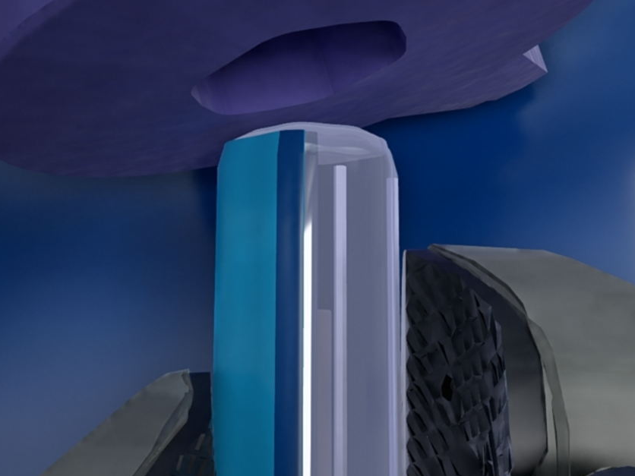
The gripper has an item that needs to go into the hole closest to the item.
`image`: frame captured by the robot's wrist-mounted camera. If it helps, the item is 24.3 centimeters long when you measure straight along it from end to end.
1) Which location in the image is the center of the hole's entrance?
(302, 71)
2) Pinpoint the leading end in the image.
(309, 133)
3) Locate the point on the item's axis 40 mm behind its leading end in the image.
(308, 462)
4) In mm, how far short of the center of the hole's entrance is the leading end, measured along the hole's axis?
3.3 mm
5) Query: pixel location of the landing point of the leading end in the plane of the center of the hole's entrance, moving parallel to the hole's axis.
(302, 109)
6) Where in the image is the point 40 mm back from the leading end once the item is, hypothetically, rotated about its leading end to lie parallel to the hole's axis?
(402, 450)
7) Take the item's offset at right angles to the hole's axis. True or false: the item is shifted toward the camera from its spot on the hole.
False
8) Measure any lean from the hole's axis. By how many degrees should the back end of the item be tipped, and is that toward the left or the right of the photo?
16°, toward the right.
